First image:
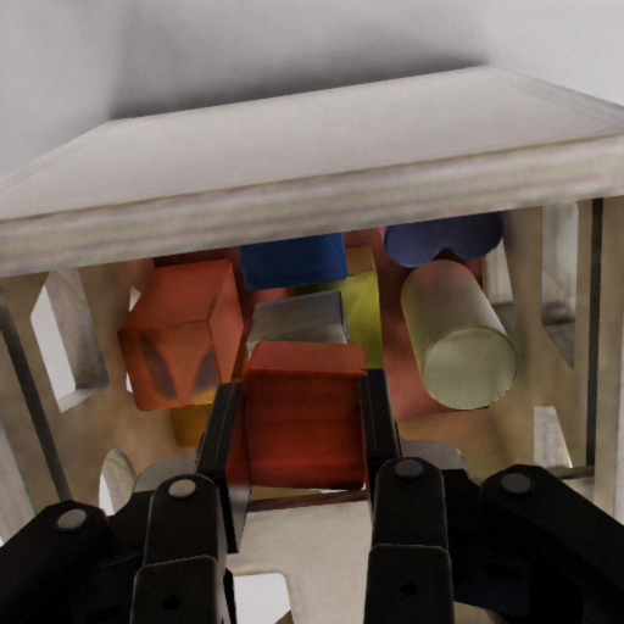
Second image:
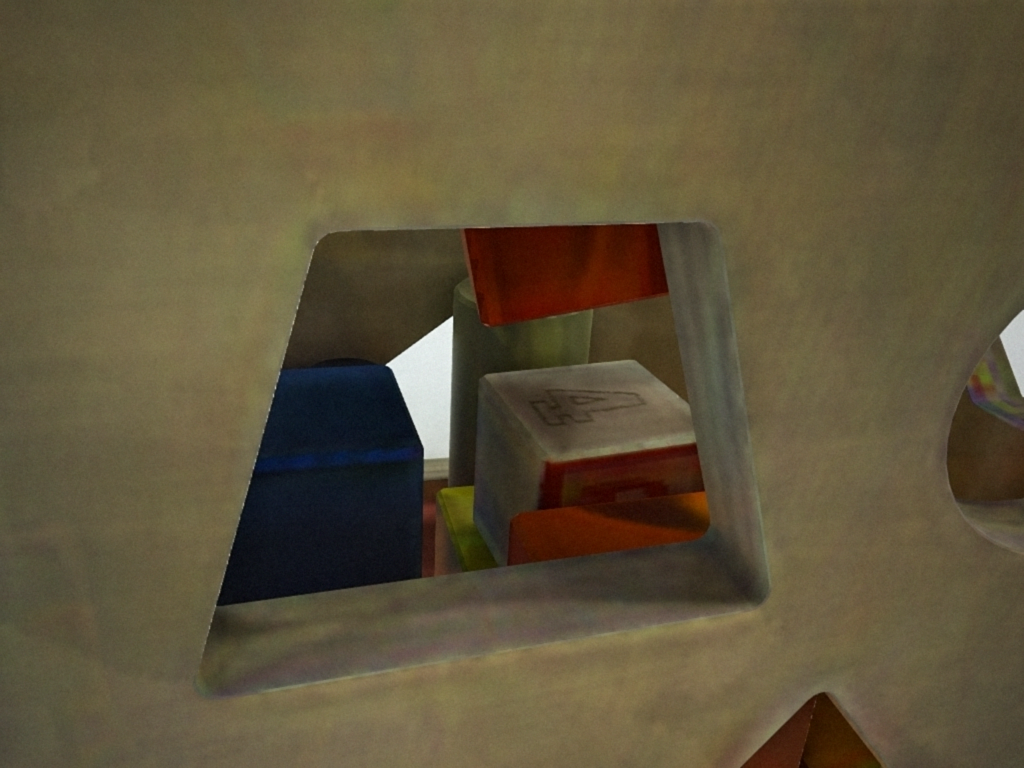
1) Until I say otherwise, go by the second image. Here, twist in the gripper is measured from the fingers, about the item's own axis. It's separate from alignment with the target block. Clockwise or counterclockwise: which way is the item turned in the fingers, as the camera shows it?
clockwise
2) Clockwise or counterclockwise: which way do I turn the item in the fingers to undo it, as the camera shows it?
counterclockwise
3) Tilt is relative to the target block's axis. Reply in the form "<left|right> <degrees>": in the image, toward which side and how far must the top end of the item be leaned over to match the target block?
right 11
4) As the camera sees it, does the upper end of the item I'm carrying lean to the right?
No
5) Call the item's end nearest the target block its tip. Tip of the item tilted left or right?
Right
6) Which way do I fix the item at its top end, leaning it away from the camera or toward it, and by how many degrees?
Away from the camera, 4°
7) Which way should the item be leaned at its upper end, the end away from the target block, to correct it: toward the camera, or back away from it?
Back away from it
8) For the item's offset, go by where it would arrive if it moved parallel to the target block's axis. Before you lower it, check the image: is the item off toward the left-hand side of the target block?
Yes
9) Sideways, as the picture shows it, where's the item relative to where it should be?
Too far left
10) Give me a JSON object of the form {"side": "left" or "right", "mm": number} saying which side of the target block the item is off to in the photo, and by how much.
{"side": "left", "mm": 0.7}
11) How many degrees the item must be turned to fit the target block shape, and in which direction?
13° counterclockwise
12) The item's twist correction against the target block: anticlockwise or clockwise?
The twist correction is anticlockwise.
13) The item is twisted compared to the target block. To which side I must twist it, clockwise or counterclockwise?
Counterclockwise
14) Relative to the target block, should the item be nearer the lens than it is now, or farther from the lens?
Nearer
